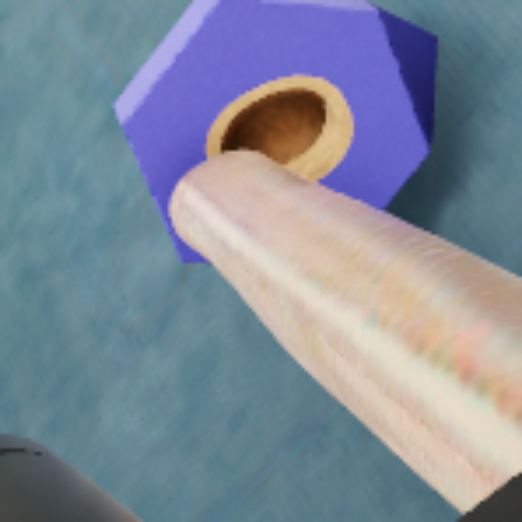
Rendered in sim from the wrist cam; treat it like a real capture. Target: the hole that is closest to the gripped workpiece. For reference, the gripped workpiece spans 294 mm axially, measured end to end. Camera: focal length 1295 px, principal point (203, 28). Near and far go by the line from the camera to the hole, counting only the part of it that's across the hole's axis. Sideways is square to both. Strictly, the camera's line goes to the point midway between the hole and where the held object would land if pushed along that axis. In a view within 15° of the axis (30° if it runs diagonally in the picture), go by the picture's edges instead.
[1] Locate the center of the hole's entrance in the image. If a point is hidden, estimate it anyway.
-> (280, 139)

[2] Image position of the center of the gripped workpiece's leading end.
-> (226, 199)

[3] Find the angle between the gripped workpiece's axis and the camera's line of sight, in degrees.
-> 12°

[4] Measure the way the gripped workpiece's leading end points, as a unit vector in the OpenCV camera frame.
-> [-0.16, 0.00, 0.99]

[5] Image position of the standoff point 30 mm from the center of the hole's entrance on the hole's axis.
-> (312, 183)

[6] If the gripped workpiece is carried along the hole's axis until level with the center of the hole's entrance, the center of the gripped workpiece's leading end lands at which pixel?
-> (223, 193)

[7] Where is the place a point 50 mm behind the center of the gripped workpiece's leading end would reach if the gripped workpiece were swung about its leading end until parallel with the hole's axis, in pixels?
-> (274, 291)

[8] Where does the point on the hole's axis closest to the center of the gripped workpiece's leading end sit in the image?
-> (284, 144)

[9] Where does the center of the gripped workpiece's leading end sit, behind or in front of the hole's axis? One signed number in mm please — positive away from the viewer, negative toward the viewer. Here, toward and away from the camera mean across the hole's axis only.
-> 4.1

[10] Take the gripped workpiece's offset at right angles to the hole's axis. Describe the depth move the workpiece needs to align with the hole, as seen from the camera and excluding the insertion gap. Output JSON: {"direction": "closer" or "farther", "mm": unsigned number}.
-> {"direction": "closer", "mm": 4.1}

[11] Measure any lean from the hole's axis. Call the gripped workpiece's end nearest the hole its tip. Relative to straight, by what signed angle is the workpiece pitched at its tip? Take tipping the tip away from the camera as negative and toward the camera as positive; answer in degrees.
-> -12°

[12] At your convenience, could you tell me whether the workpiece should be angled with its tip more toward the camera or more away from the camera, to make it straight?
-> Toward

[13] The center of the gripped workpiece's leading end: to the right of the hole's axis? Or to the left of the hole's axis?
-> Left

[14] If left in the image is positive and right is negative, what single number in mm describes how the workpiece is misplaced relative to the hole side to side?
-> +18.1 mm
